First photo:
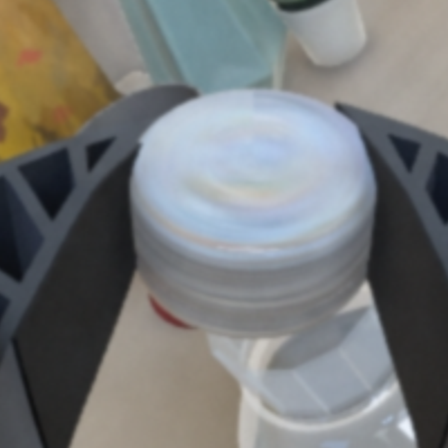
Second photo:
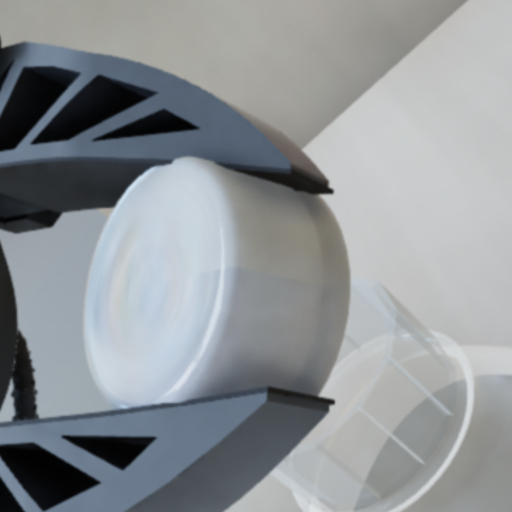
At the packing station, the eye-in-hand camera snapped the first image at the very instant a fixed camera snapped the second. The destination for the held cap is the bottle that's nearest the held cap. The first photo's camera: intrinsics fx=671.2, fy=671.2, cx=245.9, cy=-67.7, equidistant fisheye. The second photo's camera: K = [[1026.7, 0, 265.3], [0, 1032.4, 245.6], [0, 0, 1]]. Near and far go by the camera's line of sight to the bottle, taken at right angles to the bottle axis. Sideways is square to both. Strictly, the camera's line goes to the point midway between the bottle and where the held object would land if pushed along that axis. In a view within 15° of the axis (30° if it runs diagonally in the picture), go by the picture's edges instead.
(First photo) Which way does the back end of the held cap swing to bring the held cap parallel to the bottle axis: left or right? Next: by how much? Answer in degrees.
21.5 deg left
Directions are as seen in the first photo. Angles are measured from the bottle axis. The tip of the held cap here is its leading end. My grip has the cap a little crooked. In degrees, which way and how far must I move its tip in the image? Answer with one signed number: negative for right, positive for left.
-21.5°
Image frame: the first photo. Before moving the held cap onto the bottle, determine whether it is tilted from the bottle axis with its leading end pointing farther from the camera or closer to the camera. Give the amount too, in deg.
13.1 deg farther
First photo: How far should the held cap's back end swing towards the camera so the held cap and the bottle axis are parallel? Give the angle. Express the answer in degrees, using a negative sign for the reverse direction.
-13.1
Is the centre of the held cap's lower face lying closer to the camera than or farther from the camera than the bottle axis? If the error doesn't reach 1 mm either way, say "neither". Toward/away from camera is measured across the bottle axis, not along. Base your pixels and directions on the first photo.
Farther
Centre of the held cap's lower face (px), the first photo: (253, 243)
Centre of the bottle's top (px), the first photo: (289, 297)
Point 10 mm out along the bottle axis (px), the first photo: (266, 266)
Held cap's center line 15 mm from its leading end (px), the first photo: (253, 183)
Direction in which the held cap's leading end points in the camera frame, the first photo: [0.00, 0.92, 0.39]
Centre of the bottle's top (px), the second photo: (307, 363)
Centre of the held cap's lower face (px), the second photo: (259, 309)
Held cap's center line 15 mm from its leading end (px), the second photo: (181, 292)
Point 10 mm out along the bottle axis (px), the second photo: (268, 329)
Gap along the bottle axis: 1.45 cm
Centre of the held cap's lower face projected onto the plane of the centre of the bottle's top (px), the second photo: (317, 360)
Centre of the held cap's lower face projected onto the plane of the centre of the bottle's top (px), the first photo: (286, 289)
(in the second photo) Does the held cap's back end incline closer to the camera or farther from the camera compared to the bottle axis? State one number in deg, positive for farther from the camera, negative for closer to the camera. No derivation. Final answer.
-11.6
